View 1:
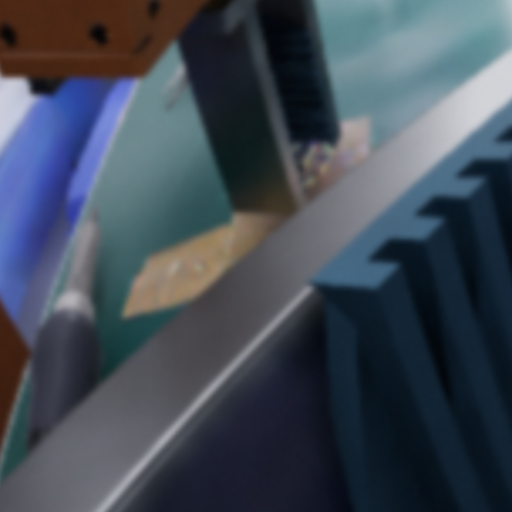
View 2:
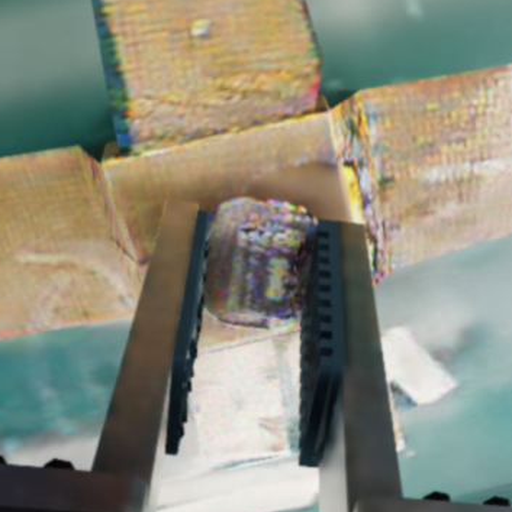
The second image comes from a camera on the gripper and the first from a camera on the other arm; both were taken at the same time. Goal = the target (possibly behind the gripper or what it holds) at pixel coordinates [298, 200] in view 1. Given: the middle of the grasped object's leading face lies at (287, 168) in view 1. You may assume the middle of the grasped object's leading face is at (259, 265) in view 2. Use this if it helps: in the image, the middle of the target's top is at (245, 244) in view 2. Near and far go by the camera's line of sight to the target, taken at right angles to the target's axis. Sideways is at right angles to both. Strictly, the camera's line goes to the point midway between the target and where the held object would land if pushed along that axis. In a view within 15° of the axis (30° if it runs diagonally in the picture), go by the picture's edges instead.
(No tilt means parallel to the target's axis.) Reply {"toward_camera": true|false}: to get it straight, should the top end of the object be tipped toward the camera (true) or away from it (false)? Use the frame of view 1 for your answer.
{"toward_camera": false}
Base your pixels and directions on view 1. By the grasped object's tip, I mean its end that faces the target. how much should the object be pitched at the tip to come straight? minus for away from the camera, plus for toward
+5°
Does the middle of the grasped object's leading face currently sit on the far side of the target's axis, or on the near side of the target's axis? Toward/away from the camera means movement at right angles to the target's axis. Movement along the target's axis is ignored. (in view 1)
Far side
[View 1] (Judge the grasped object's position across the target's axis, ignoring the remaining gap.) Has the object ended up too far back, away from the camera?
Yes
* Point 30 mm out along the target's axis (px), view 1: (262, 113)
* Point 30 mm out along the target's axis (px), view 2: (252, 320)
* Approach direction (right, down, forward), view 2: [-0.14, -0.49, 0.86]
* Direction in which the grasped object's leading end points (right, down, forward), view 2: [-0.06, -0.53, 0.84]
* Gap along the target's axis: 10.0 mm
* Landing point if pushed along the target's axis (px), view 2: (257, 242)
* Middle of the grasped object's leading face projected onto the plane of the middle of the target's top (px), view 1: (299, 196)
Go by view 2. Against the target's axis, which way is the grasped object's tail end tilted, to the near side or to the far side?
Far side
